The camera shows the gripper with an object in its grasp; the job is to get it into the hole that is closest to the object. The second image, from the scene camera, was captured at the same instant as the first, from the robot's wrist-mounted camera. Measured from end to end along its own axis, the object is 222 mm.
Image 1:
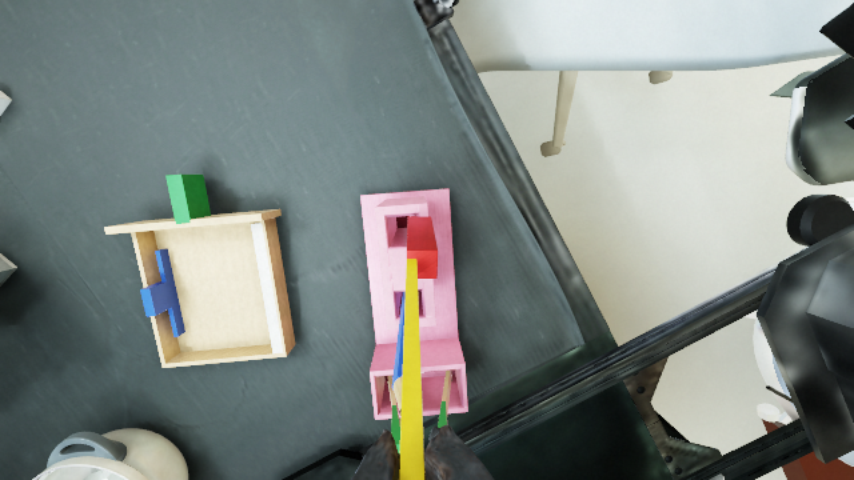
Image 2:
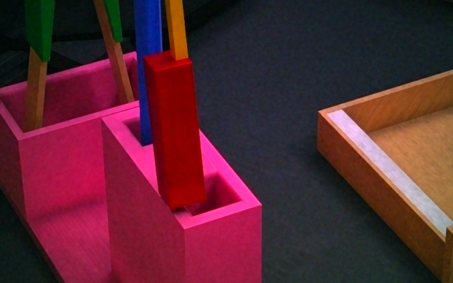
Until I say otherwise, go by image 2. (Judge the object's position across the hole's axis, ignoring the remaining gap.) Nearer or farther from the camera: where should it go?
farther
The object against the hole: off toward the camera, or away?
toward the camera
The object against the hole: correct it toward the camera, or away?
away
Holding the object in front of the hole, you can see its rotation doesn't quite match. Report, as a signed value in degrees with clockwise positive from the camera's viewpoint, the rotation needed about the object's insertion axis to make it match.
-5 degrees
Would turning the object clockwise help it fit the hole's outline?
No.
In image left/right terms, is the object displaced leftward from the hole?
Yes
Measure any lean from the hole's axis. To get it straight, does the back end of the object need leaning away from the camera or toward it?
Toward the camera
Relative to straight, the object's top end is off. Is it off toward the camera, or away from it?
away
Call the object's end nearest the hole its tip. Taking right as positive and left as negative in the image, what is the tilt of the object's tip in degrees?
4°
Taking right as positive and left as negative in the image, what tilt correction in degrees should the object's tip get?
-4°
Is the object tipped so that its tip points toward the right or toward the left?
Its tip points toward the right.
